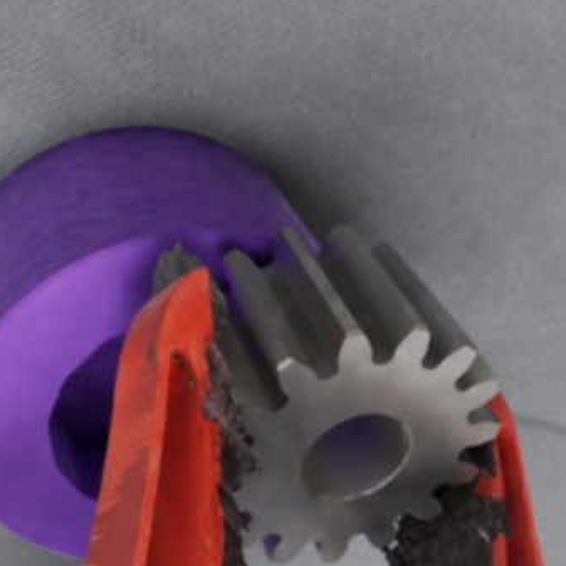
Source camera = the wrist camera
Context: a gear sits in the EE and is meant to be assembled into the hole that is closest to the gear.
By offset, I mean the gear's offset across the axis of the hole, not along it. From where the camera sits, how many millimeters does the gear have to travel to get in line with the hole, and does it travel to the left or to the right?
21.9 mm, to the left

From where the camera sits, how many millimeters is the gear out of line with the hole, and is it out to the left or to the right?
21.9 mm, to the right

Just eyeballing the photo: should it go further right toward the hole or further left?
It should go further left.

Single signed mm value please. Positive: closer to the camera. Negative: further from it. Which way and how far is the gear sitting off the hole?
10.4
